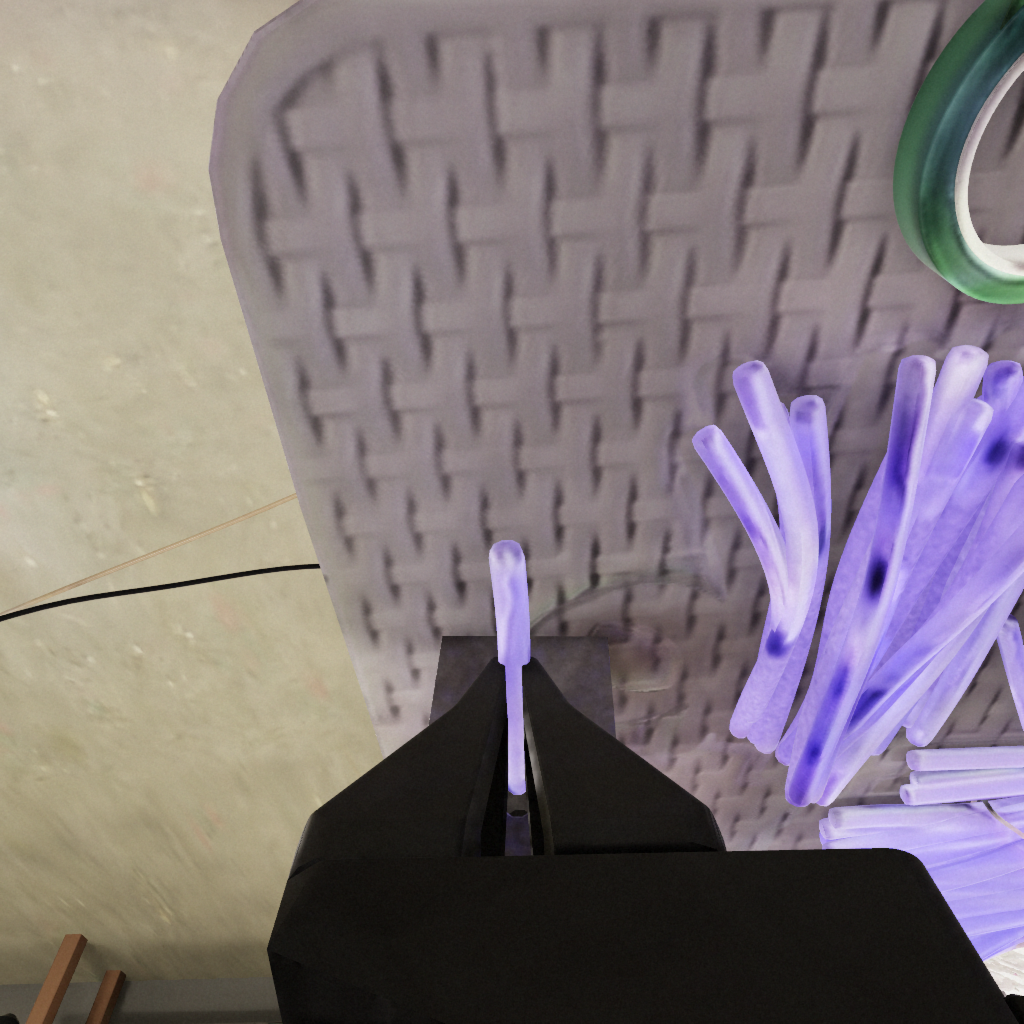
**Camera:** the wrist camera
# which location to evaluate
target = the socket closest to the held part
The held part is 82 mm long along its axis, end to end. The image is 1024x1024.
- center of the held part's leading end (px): (517,785)
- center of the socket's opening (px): (517,801)
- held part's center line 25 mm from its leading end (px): (514,728)
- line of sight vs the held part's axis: 30°
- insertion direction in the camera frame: [0.04, 0.78, 0.62]
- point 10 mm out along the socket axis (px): (516,780)
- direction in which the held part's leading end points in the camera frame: [0.03, 0.78, 0.62]
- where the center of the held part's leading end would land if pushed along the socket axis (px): (518,791)
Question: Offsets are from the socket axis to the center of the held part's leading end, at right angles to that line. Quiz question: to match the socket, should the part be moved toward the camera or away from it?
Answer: Toward it
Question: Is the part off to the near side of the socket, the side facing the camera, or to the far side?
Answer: far
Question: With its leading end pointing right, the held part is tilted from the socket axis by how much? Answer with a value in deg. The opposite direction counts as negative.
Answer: -1
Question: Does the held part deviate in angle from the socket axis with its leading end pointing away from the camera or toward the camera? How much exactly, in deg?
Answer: 0°
